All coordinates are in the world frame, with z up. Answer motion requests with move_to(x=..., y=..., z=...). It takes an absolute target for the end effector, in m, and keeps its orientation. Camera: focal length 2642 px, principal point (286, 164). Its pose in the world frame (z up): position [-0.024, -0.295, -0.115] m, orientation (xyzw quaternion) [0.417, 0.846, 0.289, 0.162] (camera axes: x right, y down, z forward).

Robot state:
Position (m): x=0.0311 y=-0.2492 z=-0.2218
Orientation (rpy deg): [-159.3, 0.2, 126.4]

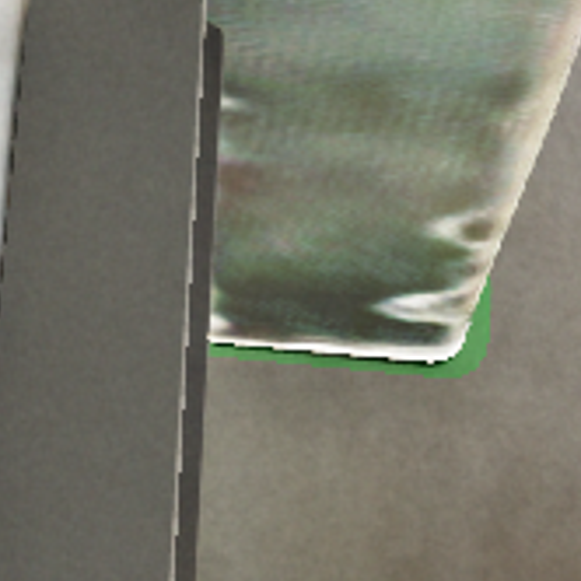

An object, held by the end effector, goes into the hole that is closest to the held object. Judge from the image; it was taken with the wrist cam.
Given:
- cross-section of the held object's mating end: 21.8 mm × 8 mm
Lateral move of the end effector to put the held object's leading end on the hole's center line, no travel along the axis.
move_to(x=0.0275, y=-0.2509, z=-0.2276)
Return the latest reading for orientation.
[-159.3, 0.2, 126.4]
